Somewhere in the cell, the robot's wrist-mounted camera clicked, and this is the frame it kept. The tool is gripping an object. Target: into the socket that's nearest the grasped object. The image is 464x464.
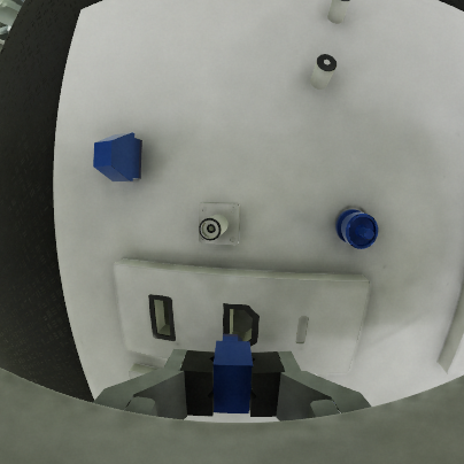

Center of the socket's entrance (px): (240, 328)
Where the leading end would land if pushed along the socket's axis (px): (236, 336)
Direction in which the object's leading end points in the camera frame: [-0.02, -0.05, 1.00]
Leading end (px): (232, 351)
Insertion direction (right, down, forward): [0.14, -0.15, 0.98]
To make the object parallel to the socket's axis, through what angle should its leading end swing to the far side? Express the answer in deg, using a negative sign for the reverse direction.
-7.4
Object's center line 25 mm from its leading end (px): (232, 389)
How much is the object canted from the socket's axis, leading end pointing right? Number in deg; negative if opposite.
-7.6
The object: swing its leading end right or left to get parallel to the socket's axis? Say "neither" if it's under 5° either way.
Right
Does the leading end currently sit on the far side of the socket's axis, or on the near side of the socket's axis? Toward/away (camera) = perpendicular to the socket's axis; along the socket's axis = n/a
Far side
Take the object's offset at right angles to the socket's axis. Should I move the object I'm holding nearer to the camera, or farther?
I should move it nearer.
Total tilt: 10.6°
